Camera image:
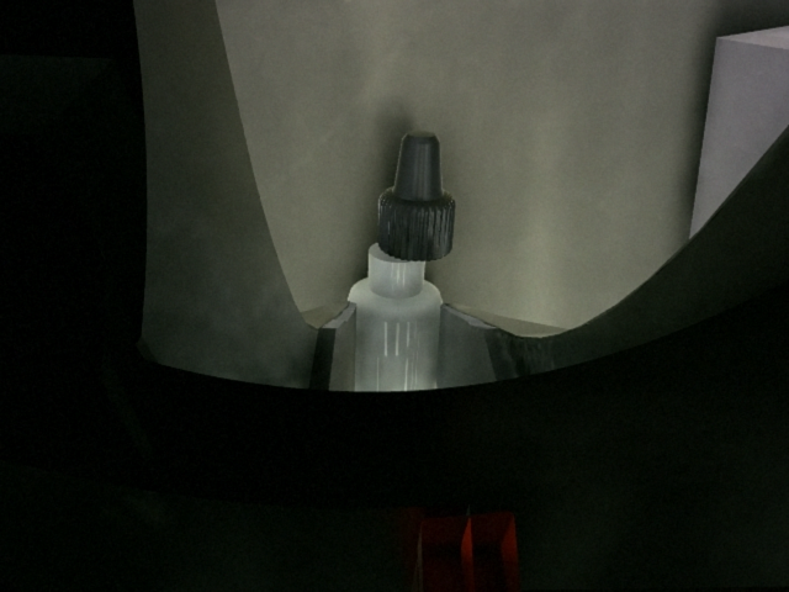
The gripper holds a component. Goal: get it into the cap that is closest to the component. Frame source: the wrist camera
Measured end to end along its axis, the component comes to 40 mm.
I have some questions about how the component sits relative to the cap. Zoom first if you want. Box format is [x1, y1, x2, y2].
[240, 150, 510, 420]
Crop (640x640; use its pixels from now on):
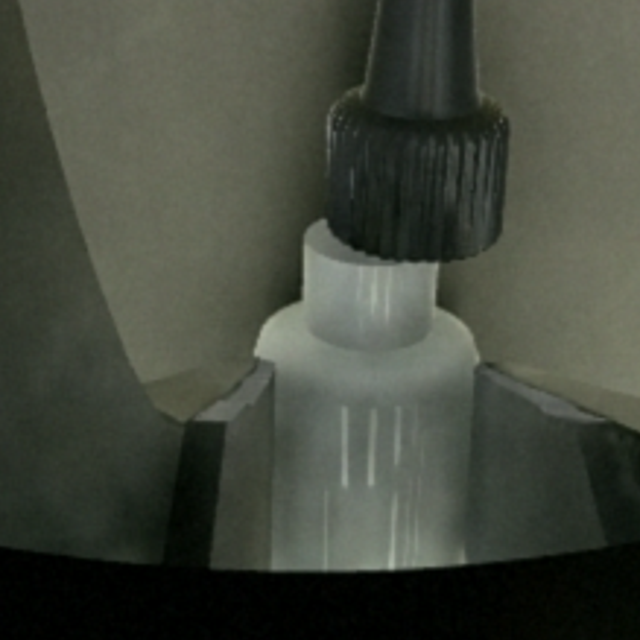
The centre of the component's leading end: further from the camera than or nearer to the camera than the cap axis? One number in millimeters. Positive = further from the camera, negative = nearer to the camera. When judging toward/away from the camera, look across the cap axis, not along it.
-2
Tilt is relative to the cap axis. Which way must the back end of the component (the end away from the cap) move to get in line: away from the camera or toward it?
Away from the camera
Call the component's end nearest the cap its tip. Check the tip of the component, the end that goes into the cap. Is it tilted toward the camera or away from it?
Away from it
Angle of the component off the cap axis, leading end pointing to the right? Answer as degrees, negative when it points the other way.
0
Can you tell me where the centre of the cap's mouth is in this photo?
(413, 228)
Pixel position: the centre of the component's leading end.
(371, 238)
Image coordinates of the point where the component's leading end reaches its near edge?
(369, 266)
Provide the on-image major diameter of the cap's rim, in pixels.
144 px
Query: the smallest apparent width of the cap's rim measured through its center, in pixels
60 px
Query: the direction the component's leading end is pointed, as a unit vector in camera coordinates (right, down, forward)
[0.04, -0.88, -0.47]
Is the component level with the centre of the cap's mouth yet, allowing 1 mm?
yes
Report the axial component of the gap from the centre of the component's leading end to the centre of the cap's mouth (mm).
0 mm
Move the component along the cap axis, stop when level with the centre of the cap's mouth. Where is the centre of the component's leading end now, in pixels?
(372, 235)
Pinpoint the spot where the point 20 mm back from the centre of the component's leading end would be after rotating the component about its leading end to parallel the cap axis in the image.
(363, 427)
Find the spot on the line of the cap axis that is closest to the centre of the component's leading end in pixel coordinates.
(413, 231)
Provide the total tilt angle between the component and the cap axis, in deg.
2°
